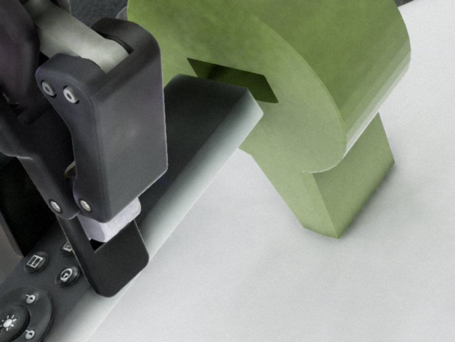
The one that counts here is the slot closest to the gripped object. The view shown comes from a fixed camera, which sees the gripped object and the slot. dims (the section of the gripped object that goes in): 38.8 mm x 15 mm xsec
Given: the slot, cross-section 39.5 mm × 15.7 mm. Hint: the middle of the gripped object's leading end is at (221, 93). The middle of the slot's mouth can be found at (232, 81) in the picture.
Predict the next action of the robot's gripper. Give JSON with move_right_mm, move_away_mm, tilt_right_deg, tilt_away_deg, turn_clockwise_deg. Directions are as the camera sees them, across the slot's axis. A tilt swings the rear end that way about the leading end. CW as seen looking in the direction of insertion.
{"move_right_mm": 0.4, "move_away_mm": 0.2, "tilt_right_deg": -1, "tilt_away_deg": -1, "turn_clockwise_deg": 3}
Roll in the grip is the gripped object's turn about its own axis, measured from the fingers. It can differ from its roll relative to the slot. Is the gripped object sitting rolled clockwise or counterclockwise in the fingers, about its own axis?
counterclockwise
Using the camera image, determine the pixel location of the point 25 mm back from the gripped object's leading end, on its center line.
(180, 144)
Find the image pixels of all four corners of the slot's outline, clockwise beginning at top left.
(186, 57), (264, 75), (281, 106), (203, 87)
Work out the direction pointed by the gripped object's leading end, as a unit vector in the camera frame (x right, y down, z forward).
[0.58, -0.74, 0.36]
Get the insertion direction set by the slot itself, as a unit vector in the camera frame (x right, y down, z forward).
[0.58, -0.72, 0.38]
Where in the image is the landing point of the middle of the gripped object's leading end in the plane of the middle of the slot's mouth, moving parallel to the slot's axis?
(231, 80)
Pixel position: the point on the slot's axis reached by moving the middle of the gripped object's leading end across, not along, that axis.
(221, 94)
